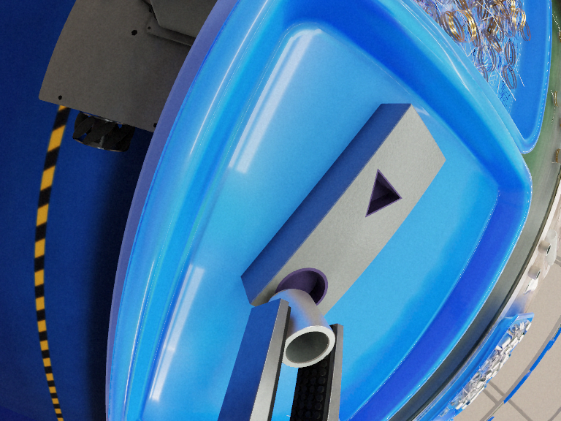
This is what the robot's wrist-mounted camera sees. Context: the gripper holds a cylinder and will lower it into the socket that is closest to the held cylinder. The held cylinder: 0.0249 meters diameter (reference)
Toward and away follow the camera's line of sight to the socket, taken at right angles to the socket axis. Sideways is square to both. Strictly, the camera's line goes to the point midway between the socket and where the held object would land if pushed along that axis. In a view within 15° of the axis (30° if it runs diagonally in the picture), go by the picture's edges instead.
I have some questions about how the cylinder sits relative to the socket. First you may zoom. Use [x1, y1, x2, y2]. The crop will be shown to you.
[220, 250, 350, 380]
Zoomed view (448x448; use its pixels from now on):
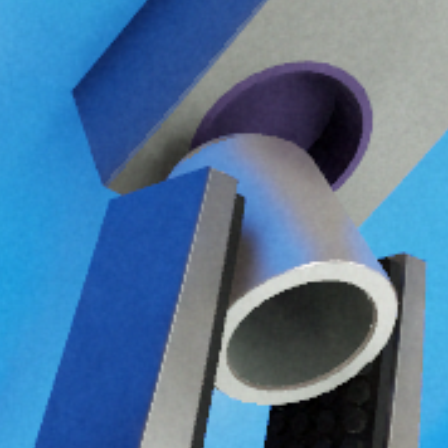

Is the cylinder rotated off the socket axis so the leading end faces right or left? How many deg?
right, 1°

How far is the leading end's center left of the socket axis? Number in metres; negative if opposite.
+0.010

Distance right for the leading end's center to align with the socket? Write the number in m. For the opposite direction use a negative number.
+0.010

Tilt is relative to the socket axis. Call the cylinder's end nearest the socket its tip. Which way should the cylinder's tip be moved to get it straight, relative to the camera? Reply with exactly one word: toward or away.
toward

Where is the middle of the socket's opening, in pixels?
(283, 146)

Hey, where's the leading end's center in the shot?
(232, 192)

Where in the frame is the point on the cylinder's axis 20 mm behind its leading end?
(274, 280)

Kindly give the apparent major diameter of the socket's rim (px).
175 px

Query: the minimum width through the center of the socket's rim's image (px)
128 px

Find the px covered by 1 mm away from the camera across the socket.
4.9

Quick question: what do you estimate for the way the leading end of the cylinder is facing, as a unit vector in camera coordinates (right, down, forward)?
[-0.25, -0.29, 0.92]

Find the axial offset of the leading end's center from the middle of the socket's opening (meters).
0.004 m

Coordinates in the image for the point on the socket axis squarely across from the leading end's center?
(292, 160)

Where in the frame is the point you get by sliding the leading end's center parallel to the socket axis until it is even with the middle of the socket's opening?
(224, 177)
